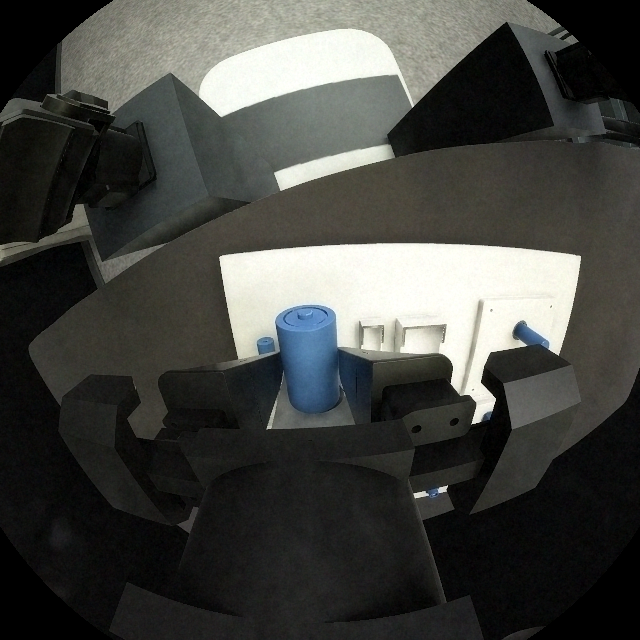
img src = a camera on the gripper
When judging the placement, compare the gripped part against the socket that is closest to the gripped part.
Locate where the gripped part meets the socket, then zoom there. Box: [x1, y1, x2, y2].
[200, 260, 400, 460]
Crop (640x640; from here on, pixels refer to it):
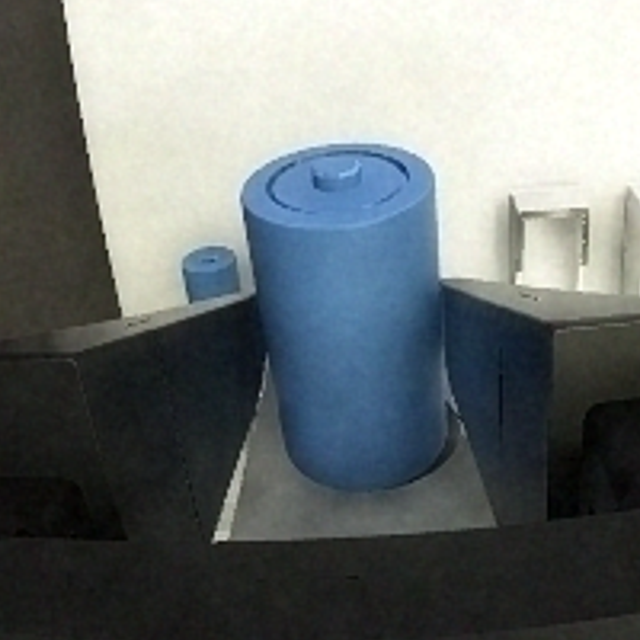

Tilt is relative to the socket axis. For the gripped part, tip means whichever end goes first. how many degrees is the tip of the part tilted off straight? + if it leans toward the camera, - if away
-4°

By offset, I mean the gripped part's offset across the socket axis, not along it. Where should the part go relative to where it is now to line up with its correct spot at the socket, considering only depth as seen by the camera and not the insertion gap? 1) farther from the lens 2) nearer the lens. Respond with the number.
1

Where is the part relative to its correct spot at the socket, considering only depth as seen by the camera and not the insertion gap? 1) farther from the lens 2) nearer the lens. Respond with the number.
2

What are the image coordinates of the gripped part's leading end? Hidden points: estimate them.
(365, 436)

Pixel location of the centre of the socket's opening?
(373, 431)

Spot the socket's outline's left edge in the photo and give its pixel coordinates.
(286, 442)

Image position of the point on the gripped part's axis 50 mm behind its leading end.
(341, 221)

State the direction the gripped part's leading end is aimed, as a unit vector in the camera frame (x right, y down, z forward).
[0.07, 0.90, 0.44]

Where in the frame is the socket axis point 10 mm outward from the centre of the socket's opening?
(368, 393)

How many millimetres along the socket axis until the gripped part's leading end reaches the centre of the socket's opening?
1.9 mm

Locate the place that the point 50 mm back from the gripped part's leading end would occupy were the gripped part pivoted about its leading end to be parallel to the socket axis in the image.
(336, 214)

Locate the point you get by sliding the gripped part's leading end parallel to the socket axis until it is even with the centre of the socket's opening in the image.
(366, 443)
